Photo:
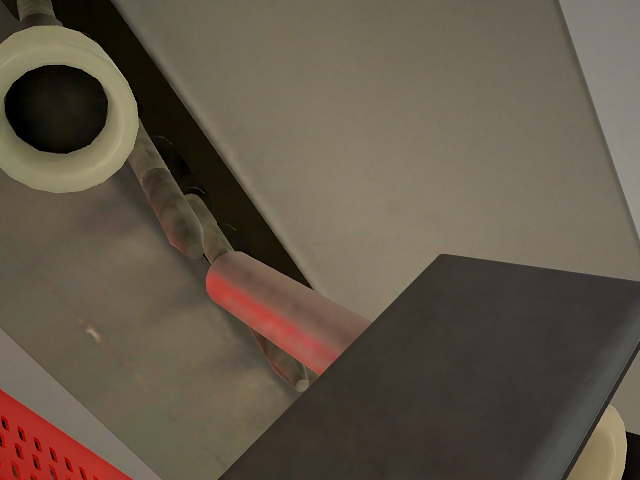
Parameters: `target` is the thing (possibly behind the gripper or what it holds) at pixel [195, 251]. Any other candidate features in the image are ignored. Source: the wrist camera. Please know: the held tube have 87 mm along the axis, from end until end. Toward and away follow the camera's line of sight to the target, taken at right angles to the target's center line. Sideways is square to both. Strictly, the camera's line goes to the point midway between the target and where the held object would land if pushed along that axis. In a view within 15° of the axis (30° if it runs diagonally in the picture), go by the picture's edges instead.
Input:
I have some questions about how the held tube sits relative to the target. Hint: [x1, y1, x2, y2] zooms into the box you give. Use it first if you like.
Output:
[110, 210, 290, 390]
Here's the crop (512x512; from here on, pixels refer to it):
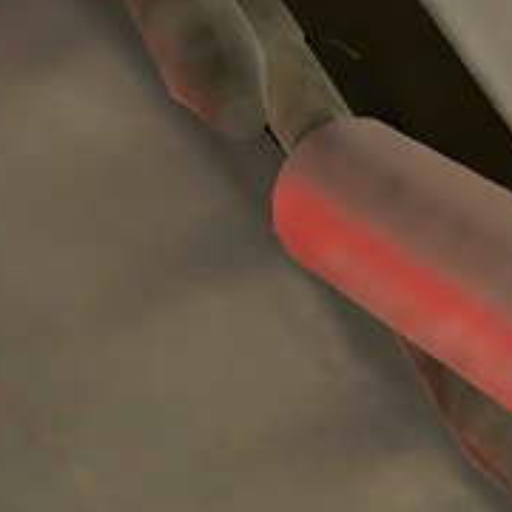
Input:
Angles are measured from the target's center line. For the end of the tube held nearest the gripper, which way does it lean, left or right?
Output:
right
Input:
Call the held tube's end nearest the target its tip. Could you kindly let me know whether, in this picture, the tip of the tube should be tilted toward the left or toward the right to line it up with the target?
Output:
The tip should be tilted toward the right.
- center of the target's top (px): (242, 117)
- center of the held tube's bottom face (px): (346, 195)
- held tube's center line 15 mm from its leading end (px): (445, 256)
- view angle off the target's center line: 26°
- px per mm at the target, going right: 12.4
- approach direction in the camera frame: [-0.36, -0.37, 0.85]
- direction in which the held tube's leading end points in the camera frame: [-0.56, -0.24, 0.80]
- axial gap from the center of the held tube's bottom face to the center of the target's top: 17.9 mm
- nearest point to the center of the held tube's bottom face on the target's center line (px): (294, 211)
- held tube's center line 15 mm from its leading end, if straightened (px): (402, 287)
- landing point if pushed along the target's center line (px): (290, 103)
